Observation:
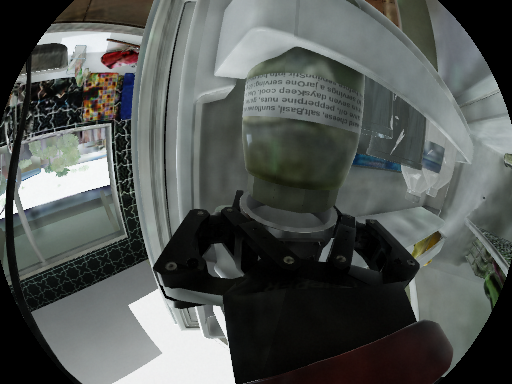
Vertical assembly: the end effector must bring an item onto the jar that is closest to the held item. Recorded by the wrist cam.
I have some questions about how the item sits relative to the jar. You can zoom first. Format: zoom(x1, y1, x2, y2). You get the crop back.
zoom(200, 120, 380, 300)
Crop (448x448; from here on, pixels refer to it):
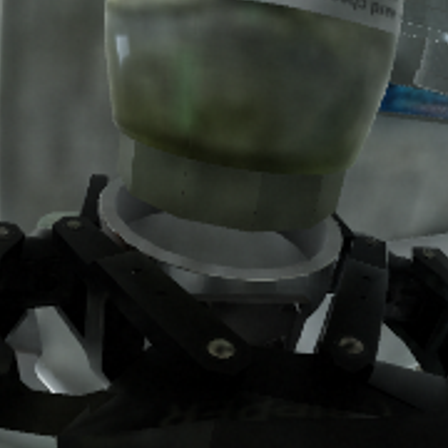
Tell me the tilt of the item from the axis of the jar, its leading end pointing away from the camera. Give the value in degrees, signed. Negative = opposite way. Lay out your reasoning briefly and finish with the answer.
Leading end at [223, 208]
10 mm back along its center line: [217, 237]
If it were straight, that would be at [217, 237]
The difference has a component of 0.2 px farther from the camera
At about 1.46 px/mm, that's 0.2 / 1.46 = 0.1 mm
Its back end leans asin(0.1 / 10) = 1° that way, so its leading end points closer to the camera
Answer: -1
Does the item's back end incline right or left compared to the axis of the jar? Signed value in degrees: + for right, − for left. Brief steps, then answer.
Leading end at [223, 208]
10 mm back along its center line: [217, 237]
If it were straight, that would be at [217, 237]
The difference has a component of 0.2 px left
At about 3.2 px/mm, that's 0.2 / 3.2 = 0.1 mm
Its back end leans asin(0.1 / 10) = 1° that way, so its leading end points right
Answer: -1
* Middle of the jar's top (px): [227, 182]
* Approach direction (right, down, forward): [0.10, -0.93, -0.36]
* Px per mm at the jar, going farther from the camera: 1.1
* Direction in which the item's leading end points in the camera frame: [0.10, -0.92, -0.37]
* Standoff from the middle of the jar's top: 6.2 mm
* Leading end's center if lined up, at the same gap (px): [224, 200]
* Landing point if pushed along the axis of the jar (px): [227, 189]
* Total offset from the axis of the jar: 6.3 mm
